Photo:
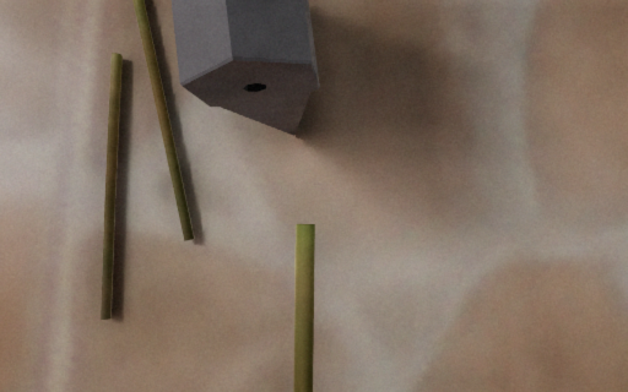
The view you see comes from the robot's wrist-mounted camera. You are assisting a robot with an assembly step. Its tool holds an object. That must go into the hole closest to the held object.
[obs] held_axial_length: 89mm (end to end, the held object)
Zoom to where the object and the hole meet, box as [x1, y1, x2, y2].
[120, 12, 500, 392]
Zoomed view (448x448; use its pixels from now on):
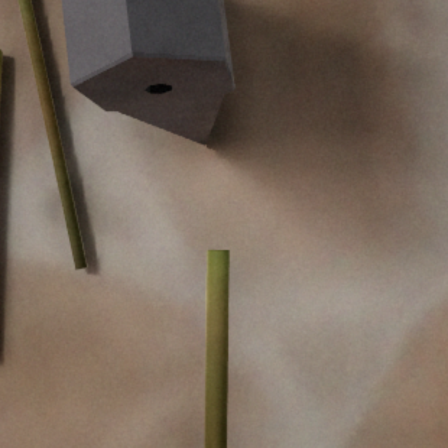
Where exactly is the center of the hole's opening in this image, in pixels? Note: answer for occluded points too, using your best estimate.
[159, 88]
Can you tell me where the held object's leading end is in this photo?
[218, 249]
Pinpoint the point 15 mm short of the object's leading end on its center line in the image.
[216, 339]
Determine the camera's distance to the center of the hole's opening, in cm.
9.0 cm
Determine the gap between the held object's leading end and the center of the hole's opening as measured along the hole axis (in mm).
30.5
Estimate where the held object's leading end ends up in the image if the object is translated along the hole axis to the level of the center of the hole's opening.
[196, 75]
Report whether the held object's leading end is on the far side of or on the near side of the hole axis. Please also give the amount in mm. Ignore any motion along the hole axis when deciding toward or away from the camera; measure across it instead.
5.0 mm to the near side
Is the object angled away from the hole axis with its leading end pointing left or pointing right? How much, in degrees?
8° right
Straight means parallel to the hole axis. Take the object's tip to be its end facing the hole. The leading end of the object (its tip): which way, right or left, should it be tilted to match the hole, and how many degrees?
Left, 8°
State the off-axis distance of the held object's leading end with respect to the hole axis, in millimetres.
8.5
